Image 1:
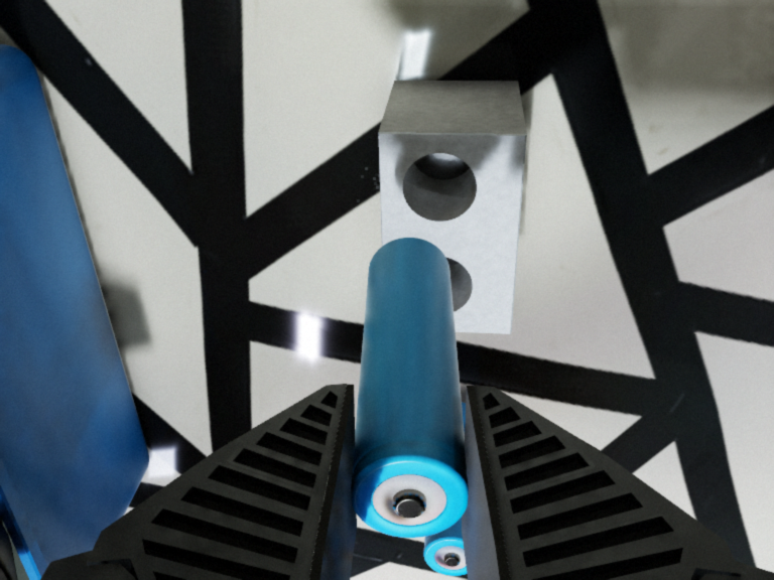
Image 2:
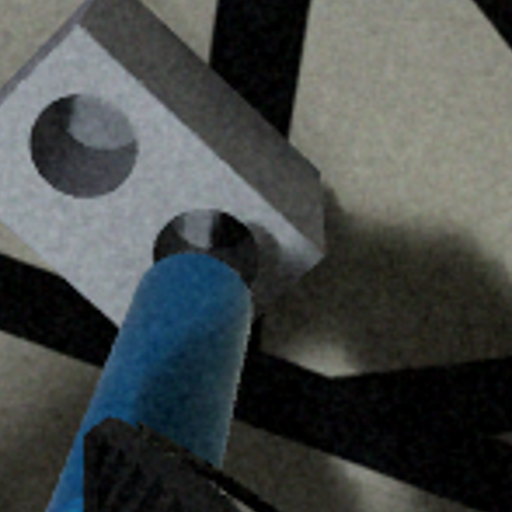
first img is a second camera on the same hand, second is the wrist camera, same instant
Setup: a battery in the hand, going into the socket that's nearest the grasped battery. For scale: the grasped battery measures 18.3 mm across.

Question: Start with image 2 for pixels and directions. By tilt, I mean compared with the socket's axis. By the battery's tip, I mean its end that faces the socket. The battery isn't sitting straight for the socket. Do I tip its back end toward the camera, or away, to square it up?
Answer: Toward
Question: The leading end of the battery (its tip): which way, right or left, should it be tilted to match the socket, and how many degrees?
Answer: Left, 4°
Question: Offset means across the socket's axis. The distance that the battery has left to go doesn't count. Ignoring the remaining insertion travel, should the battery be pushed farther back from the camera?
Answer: Yes.
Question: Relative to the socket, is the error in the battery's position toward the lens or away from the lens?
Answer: Toward the lens
